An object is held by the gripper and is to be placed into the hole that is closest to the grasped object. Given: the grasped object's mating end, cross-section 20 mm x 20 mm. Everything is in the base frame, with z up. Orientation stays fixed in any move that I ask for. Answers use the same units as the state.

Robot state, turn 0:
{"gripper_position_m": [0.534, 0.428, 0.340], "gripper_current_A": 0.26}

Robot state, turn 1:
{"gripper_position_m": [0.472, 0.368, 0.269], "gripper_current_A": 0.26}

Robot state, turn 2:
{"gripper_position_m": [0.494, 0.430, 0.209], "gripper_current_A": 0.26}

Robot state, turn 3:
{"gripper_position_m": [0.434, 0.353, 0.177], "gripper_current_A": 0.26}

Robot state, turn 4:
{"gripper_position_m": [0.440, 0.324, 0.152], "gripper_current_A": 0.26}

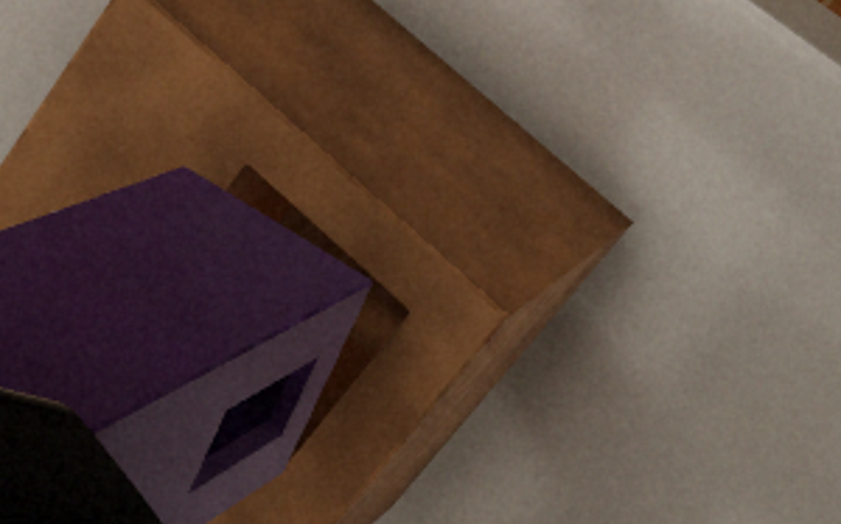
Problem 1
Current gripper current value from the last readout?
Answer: 0.26 A

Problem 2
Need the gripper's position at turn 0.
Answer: [0.534, 0.428, 0.340]

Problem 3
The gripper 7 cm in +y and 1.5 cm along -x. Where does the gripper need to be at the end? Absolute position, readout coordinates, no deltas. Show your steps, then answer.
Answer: Now at [0.440, 0.324, 0.152]
Move by [-0.015, 0.070, 0.000]
x: 0.440 - 0.015 = 0.425
y: 0.324 + 0.070 = 0.394
z: 0.152 + 0.000 = 0.152
Answer: [0.425, 0.394, 0.152]
